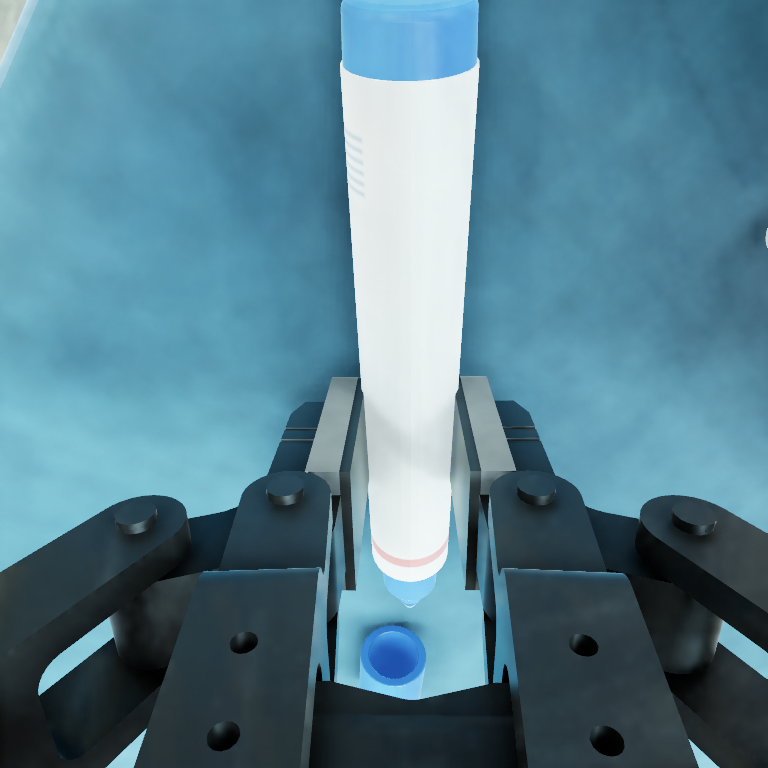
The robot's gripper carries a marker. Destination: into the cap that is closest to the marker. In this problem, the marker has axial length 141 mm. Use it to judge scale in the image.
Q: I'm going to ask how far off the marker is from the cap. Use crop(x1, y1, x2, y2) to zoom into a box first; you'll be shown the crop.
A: crop(250, 510, 480, 740)
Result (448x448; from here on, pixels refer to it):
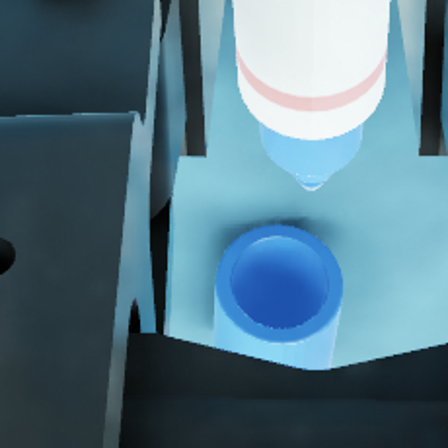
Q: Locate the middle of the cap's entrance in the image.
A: x=279, y=281
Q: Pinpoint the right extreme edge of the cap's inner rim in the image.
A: x=327, y=288
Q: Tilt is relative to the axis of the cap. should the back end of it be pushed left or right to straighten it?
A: right
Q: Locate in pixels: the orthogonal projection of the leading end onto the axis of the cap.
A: x=290, y=185
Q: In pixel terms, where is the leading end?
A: x=311, y=185
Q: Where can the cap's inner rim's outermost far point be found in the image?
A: x=285, y=238
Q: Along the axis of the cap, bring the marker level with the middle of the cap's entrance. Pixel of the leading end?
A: x=299, y=281
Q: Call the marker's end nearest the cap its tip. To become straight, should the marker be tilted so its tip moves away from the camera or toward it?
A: It should be tilted so its tip moves toward the camera.
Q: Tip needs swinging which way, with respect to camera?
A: Toward the camera.
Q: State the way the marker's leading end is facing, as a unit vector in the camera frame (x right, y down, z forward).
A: [0.03, 0.75, 0.66]
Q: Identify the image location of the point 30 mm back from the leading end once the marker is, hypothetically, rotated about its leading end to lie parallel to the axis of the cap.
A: x=329, y=40
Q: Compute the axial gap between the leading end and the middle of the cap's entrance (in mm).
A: 23.9 mm
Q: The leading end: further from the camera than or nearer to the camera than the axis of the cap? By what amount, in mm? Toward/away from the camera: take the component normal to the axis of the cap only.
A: further, 0.4 mm
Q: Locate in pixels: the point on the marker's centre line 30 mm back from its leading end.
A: x=311, y=54
